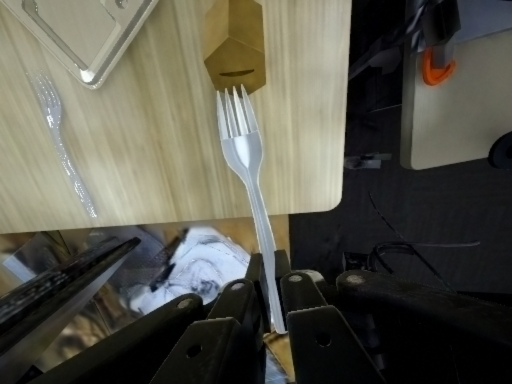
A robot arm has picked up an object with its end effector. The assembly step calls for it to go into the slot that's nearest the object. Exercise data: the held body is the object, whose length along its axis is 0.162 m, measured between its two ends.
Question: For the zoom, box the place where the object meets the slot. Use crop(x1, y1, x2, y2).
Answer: crop(140, 0, 300, 160)
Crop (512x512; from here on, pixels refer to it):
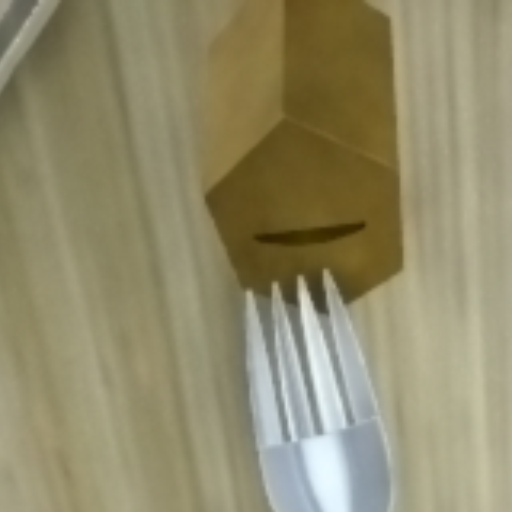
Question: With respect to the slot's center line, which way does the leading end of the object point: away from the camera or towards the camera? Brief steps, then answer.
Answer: If it were straight, the object would be seen about 45° from end-on
It's seen about 51° from end-on
Its tail end leans 51 - 45 = 6° away from the camera, so its leading end points towards the camera
Answer: Towards
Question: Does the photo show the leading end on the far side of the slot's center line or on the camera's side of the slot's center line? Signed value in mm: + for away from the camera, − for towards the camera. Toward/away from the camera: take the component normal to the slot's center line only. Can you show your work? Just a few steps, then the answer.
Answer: Leading end at [286, 278], slot at [310, 236]
Gap along the axis ≈ 4.5 mm
Pushed straight in, it lands at [286, 261]
Its miss has a component of 26.7 px away from the camera
Scale that way ≈ 4.28 px/mm
Offset = 26.7 / 4.28 = 6.2 mm
Answer: 6.2
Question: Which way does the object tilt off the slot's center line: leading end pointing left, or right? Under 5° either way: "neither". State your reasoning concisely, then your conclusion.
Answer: Leading end at [286, 278]
30 mm back along its center line: [315, 409]
If it were straight, that would be at [286, 402]
The difference has a component of 29.7 px right
At about 4.91 px/mm, that's 29.7 / 4.91 = 6.0 mm
Its tail end leans asin(6.0 / 30) = 12° that way, so its leading end points left
Answer: Left
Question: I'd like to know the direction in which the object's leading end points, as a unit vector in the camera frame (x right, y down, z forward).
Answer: [-0.22, -0.97, 0.09]
